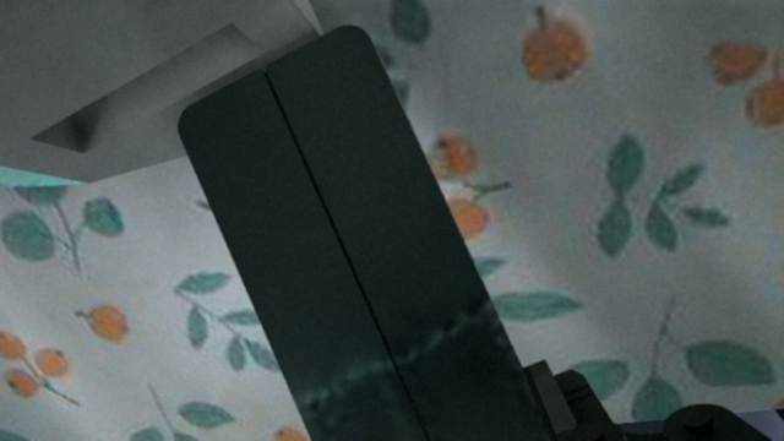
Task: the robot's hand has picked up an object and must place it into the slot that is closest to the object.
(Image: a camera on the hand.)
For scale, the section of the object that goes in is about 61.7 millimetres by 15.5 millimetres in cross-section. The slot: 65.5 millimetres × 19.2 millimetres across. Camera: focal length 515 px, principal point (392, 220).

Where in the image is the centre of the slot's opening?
(150, 94)
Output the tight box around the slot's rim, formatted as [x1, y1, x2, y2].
[28, 22, 264, 153]
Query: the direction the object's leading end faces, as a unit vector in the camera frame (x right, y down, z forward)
[-0.41, -0.91, 0.05]
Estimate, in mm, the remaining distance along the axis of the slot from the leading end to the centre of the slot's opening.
5.1 mm
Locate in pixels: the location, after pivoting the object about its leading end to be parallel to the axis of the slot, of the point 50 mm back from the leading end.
(338, 226)
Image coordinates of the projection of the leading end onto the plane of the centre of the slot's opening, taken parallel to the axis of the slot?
(266, 59)
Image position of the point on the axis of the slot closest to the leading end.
(156, 110)
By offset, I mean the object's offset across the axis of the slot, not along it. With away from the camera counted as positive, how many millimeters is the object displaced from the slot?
1.2 mm
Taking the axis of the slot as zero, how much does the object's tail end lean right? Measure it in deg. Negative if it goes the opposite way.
1
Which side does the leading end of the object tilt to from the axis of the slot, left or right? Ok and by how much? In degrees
left, 1 degree
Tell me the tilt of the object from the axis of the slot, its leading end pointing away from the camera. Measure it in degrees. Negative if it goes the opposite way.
-6
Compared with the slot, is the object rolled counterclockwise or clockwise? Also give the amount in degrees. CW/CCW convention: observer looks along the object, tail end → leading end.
clockwise, 1 degree
